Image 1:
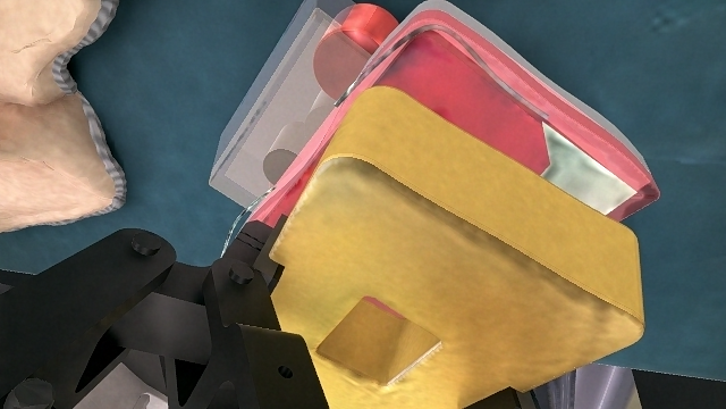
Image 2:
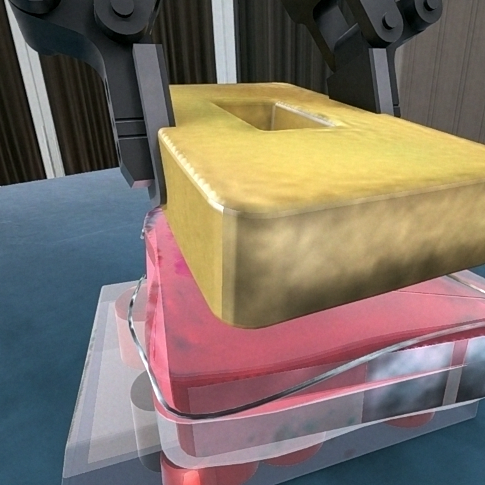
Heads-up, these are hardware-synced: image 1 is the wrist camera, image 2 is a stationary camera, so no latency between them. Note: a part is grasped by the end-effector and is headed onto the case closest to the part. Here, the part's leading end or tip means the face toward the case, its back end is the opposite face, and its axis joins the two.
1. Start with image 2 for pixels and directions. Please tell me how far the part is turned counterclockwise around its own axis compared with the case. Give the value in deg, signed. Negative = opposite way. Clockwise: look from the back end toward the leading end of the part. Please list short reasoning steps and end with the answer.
Across its leading end, its midline runs from (157, 205) to (353, 178)
Matched to the case, that would run from (154, 198) to (361, 183)
So it's rolled about 8° counterclockwise
Answer: 8
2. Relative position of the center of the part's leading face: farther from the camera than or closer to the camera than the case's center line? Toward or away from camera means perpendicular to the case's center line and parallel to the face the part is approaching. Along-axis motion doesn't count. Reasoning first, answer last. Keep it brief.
Image 2: leading end at (265, 190), case at (267, 237)
Image 1: leading end at (396, 276), case at (401, 243)
Let g be the gap along the axis, d the offset away from image 2's camera, and s the offset to the right in image 2
s ≈ -0.1 mm
In image 2 it looks 15.6 mm out along the axis: 0.94 g + 0.34 d = 15.6
In image 1 it looks 9.6 mm out along the axis: 0.63 g - 0.53 d + 0.57 s = 9.6
Solving: g = 16.2 mm, d = 1.1 mm
Answer: farther
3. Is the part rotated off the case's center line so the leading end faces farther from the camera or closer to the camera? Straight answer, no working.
farther
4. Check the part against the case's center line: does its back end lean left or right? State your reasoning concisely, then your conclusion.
Leading end at (265, 190)
20 mm back along its center line: (270, 129)
If it were straight, that would be at (264, 127)
The difference has a component of 5.9 px right
At about 3.26 px/mm, that's 5.9 / 3.26 = 1.8 mm
Its back end leans asin(1.8 / 20) = 5° that way, so its leading end points left
Answer: right
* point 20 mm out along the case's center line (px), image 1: (392, 286)
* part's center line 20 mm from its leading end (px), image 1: (378, 334)
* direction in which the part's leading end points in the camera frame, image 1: [0.29, -0.69, 0.67]
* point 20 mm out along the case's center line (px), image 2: (266, 179)
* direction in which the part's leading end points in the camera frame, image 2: [-0.04, 0.85, 0.53]
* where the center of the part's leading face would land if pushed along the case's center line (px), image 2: (266, 236)
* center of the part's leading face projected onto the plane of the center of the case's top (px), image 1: (403, 241)
